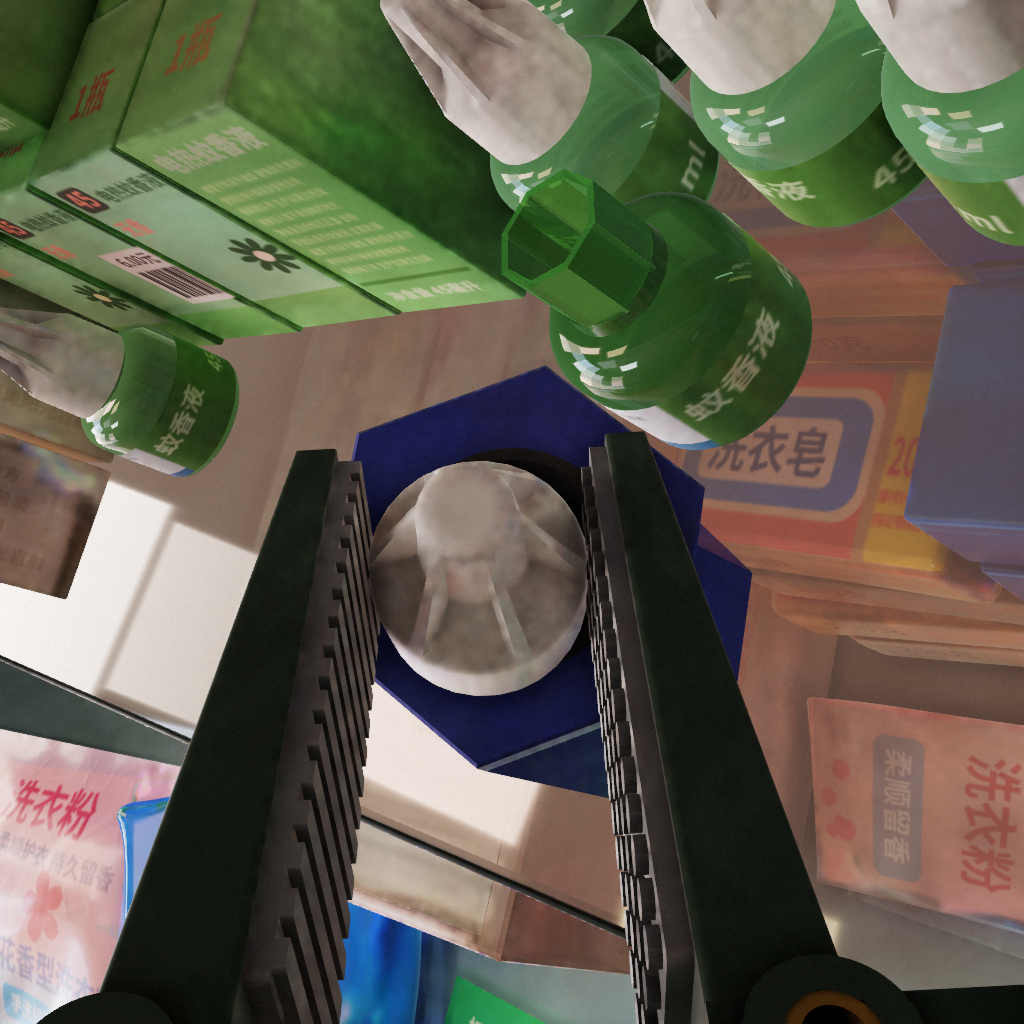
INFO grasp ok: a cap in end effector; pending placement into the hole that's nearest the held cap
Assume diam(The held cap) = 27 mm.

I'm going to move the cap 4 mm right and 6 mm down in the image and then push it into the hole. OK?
No. That move goes the wrong way. Tilt the cap's back end 3° down in the image, pivoting on its leading end. Shift the cap 4 mm right and 6 mm up in the image. Then push it straight in.

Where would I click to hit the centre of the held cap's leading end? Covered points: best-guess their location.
x=483, y=593

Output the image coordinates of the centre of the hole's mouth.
x=512, y=557

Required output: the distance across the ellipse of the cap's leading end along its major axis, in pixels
206 px

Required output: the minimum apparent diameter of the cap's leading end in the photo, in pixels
199 px

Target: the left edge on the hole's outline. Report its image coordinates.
x=410, y=558

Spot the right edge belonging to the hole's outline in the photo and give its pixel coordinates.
x=614, y=557

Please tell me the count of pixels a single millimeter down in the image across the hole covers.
7.1

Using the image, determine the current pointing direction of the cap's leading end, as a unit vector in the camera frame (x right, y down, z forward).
[0.02, 0.28, 0.96]

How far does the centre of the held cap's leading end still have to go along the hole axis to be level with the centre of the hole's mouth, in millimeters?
Hard to tell from nearly end-on: probably 0 to 17 mm. A look from the side would help.

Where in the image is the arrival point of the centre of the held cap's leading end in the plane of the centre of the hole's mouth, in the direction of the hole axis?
x=485, y=600

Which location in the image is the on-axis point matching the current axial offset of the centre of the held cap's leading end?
x=511, y=549

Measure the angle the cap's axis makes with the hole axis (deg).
3°
